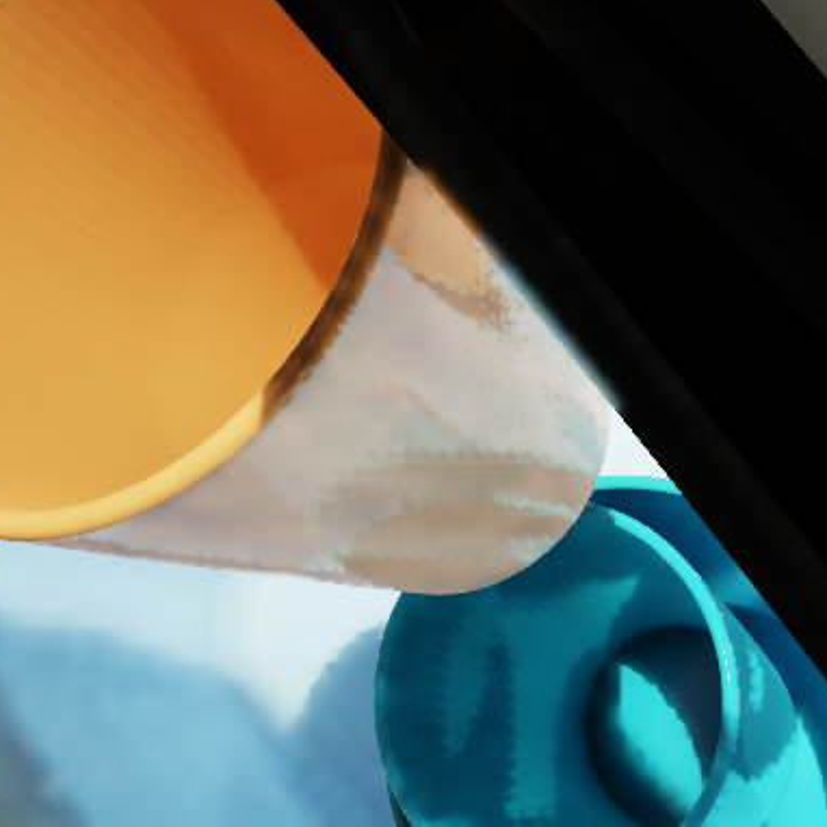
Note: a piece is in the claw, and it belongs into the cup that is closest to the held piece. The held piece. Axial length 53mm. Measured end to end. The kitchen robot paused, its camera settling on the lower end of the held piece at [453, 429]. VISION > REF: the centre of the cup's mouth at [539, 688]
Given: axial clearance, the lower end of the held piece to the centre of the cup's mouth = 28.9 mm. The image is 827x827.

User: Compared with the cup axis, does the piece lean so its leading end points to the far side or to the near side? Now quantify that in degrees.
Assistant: Far side, 2°
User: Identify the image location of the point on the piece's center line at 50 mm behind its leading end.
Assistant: [111, 200]
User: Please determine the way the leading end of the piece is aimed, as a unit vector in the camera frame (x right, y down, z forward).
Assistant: [0.47, 0.35, 0.81]
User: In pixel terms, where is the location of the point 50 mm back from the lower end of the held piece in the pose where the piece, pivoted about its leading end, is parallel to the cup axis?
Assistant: [85, 198]
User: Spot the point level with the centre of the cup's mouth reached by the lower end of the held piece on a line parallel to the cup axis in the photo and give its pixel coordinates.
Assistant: [568, 501]
